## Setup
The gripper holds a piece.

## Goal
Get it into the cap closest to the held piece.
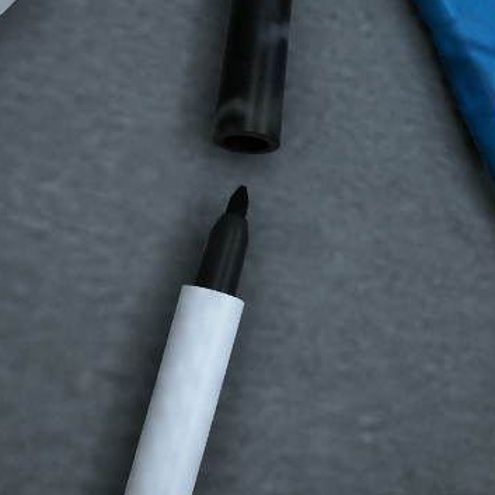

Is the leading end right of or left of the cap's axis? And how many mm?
right, 0.5 mm
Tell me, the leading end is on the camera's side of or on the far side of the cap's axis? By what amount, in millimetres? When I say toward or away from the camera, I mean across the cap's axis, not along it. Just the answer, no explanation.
camera's side, 1.8 mm
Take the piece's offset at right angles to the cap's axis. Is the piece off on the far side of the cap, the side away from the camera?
No
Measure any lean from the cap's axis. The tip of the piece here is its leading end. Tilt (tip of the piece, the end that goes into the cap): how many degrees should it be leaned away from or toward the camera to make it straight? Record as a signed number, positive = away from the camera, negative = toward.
-3°
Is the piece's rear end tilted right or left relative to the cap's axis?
left
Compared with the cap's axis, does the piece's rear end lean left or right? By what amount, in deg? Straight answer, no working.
left, 9 degrees
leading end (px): (243, 186)
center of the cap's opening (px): (245, 143)
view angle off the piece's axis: 72 degrees
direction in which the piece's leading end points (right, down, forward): [0.25, -0.92, 0.28]
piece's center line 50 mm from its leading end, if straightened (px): (215, 445)
